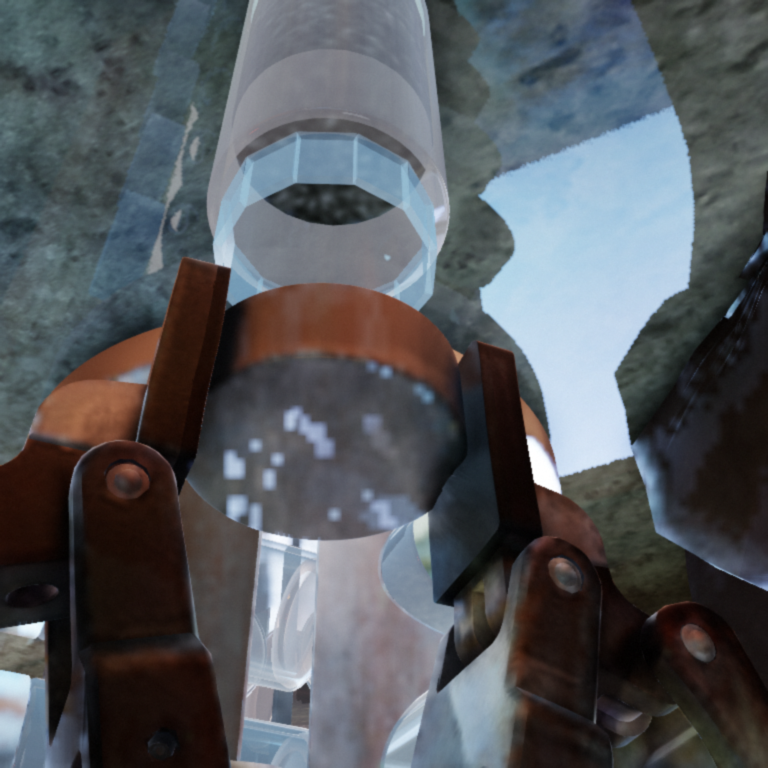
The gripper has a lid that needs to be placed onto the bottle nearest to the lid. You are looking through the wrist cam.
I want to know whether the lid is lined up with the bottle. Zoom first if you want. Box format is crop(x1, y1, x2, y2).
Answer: crop(110, 170, 530, 590)
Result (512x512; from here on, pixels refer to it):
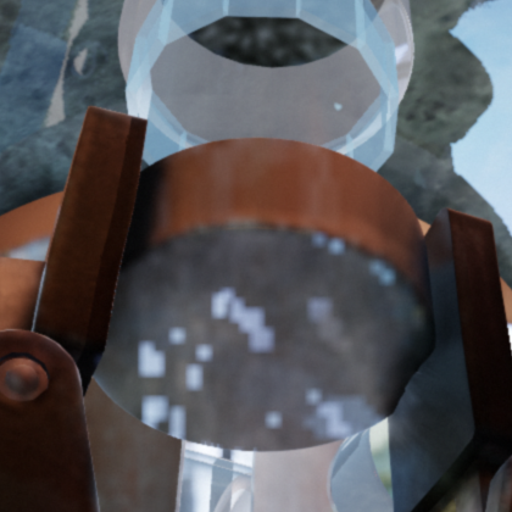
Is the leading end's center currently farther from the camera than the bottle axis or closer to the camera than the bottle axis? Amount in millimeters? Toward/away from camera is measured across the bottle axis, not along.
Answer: 9.8 mm farther
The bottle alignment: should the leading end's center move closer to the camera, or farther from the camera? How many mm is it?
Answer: 9.8 mm closer
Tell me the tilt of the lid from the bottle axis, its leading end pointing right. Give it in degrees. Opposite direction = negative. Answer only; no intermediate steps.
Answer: -0.2
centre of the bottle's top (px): (263, 122)
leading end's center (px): (262, 262)
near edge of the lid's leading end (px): (269, 134)
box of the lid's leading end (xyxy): [96, 134, 426, 365]
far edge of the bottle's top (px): (259, 219)
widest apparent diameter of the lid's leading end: 330 px
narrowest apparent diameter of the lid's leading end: 230 px
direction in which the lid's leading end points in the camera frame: [-0.02, -0.72, 0.70]
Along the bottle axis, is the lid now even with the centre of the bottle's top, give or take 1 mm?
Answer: no
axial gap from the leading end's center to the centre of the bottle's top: 16.7 mm
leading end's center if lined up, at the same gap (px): (259, 207)
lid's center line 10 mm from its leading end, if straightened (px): (260, 320)
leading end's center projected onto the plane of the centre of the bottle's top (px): (266, 176)
